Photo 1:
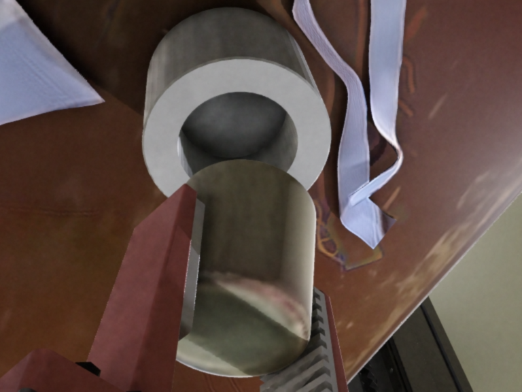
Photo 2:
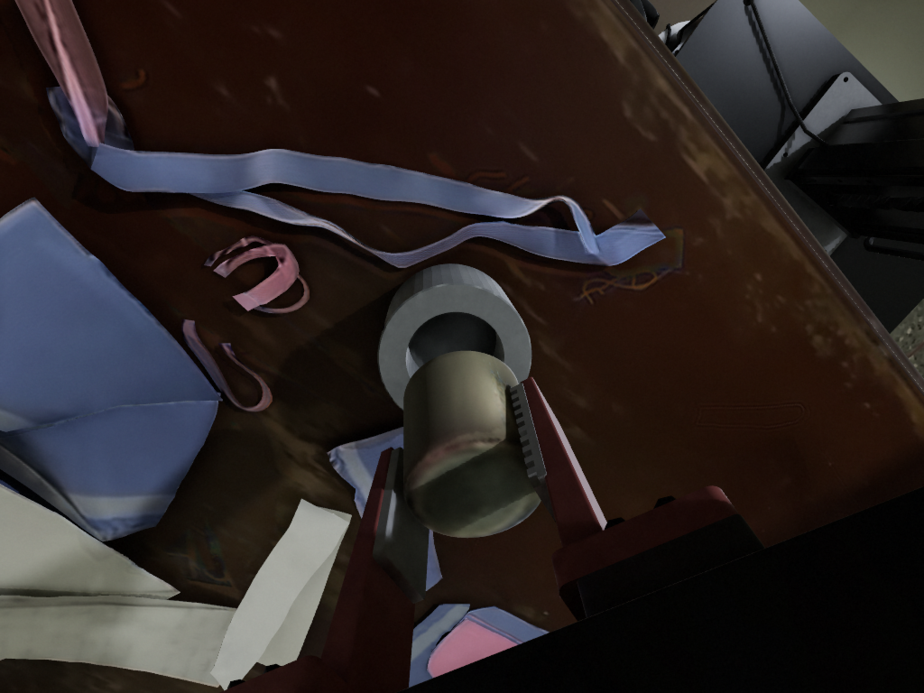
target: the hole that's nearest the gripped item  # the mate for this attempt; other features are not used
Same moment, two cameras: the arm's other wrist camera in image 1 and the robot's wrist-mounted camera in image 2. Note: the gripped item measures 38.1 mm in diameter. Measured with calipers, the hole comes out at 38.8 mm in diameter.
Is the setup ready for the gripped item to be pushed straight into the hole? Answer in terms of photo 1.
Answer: Not yet. Swing the gripped item's rear end 13° to the right and 4° toward the viewer, pivoting on its leading end. Then guide it straight in.
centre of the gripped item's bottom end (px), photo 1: (247, 211)
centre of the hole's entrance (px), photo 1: (238, 146)
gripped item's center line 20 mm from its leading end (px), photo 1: (237, 264)
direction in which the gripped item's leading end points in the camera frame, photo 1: [0.10, -0.65, 0.75]
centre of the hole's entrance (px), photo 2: (455, 359)
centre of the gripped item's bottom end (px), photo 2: (461, 397)
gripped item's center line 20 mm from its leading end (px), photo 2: (468, 438)
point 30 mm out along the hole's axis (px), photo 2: (460, 390)
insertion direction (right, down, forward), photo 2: [-0.07, -0.32, 0.94]
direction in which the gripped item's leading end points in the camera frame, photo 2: [-0.10, -0.53, 0.84]
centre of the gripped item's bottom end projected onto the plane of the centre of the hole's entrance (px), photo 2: (456, 360)
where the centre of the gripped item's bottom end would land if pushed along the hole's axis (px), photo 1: (237, 147)
